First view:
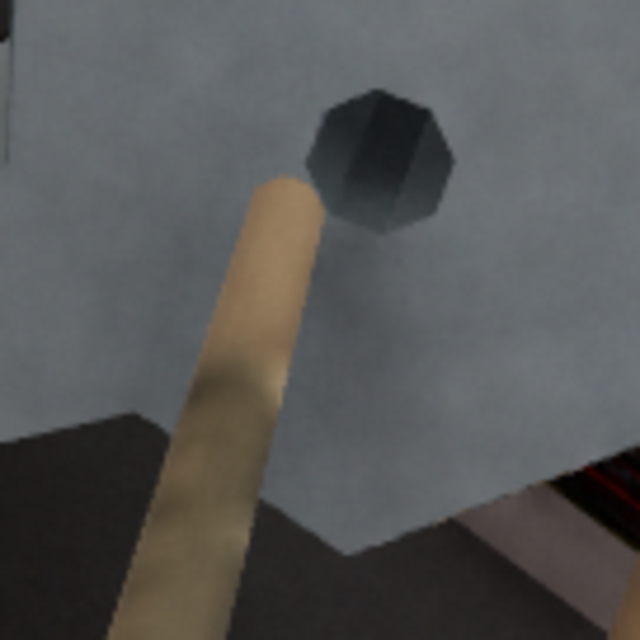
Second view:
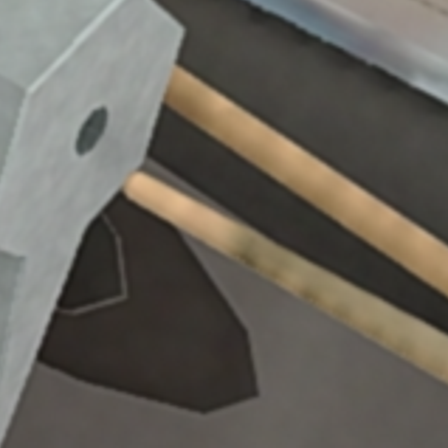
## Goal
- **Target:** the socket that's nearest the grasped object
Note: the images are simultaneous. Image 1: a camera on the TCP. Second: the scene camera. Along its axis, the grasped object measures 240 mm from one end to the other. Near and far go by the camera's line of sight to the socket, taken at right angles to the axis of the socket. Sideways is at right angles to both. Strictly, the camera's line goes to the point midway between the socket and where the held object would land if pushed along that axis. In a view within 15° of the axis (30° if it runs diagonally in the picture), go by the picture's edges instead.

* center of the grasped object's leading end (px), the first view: (290, 198)
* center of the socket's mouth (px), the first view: (379, 162)
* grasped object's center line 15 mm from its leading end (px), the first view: (230, 409)
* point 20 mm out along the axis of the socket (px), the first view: (312, 328)
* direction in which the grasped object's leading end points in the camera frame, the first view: [0.13, -0.63, 0.77]
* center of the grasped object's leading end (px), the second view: (126, 180)
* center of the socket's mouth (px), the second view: (91, 131)
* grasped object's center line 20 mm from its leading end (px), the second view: (284, 268)
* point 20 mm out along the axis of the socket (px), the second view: (238, 213)
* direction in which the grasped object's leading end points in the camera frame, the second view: [-0.87, -0.45, 0.18]
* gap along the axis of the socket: 7 mm
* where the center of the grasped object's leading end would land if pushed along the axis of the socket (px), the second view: (78, 152)
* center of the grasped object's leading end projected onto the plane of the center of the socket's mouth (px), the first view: (314, 146)

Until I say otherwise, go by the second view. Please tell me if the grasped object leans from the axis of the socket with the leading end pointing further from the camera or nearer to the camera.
nearer

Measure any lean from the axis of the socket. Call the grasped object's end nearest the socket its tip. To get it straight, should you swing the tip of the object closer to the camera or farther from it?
farther

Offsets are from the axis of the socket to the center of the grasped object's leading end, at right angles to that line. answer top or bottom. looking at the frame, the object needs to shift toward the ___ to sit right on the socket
top
